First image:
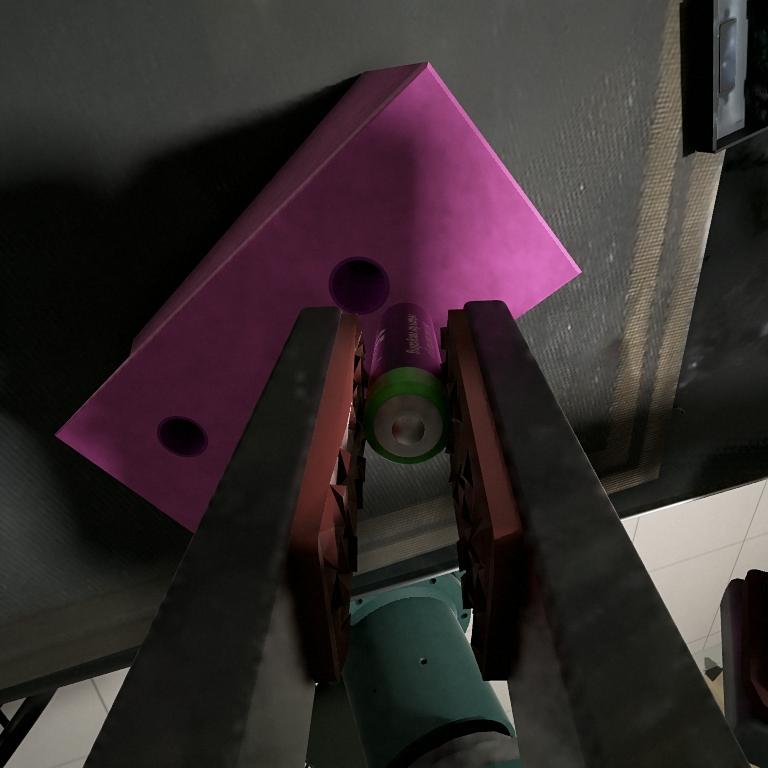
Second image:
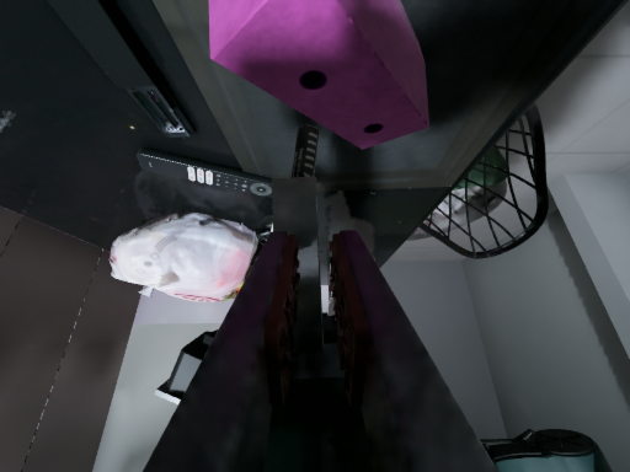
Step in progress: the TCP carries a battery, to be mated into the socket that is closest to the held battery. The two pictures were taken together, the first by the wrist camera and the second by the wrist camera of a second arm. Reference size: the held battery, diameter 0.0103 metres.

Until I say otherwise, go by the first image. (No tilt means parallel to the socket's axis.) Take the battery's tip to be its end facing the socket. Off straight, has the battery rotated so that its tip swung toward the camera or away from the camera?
Away from the camera
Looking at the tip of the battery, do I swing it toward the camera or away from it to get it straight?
Toward
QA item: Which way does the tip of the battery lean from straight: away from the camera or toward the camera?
The tip leans 10.2° away from the camera.
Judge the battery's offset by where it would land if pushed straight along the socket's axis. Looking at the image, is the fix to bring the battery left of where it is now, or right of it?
The fix is to bring it left.
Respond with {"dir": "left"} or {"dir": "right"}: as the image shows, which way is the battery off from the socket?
{"dir": "right"}
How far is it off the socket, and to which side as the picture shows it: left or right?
10.8 mm to the right
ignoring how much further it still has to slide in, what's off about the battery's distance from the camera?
it's too close
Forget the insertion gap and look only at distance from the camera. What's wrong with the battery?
Too close to the camera.
